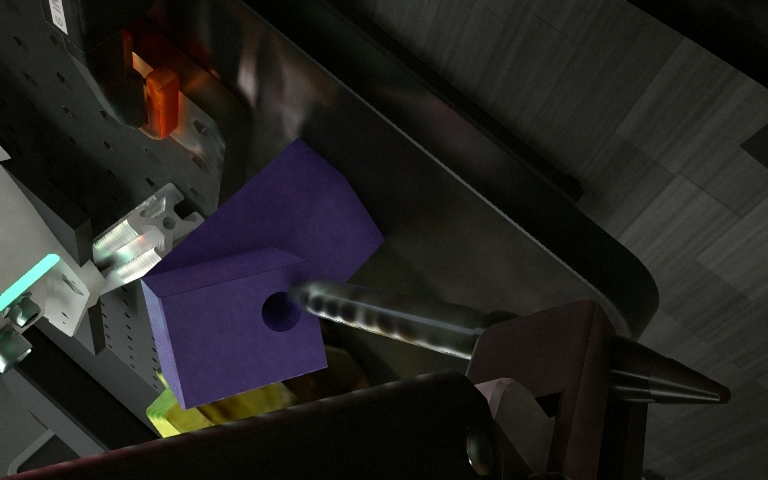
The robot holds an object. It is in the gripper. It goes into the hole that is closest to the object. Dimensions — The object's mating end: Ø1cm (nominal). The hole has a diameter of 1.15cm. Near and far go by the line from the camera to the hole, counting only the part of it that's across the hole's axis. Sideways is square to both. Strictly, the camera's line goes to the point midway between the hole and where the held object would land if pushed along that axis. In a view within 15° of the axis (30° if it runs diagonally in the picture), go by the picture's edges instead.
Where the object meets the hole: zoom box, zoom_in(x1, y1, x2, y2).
zoom_in(240, 250, 380, 390)
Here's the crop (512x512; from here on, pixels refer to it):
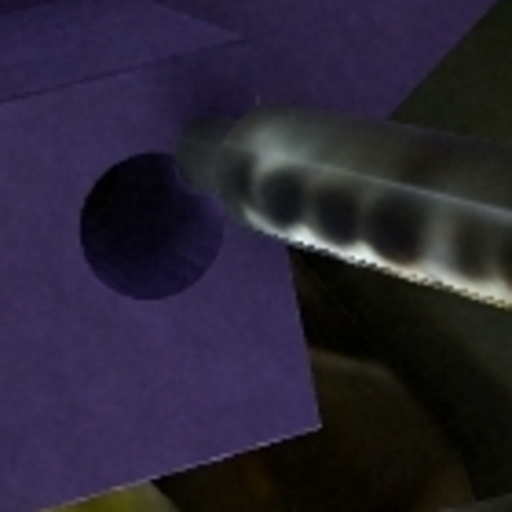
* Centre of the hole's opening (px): (152, 226)
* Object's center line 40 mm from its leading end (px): (445, 210)
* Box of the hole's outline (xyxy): [79, 151, 225, 300]
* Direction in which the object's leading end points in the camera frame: [-0.47, -0.04, 0.88]
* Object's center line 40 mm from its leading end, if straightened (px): (395, 249)
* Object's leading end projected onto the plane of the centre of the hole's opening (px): (205, 150)
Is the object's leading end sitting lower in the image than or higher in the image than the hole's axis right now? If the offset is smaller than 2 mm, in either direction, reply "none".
Higher
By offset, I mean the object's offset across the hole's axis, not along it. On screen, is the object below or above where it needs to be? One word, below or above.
above
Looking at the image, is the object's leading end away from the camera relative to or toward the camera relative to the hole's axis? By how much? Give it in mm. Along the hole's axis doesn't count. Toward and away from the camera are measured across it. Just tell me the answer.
Away, 0.6 mm
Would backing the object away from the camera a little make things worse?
Yes
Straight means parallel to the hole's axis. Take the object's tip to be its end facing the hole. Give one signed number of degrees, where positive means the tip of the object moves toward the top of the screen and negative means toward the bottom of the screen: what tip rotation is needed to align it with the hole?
5.4
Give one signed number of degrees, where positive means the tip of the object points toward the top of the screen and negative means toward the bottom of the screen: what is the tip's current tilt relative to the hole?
-5.4
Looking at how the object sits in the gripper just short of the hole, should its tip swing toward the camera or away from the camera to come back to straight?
Its tip should swing 2.6° away from the camera.
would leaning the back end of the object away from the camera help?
no
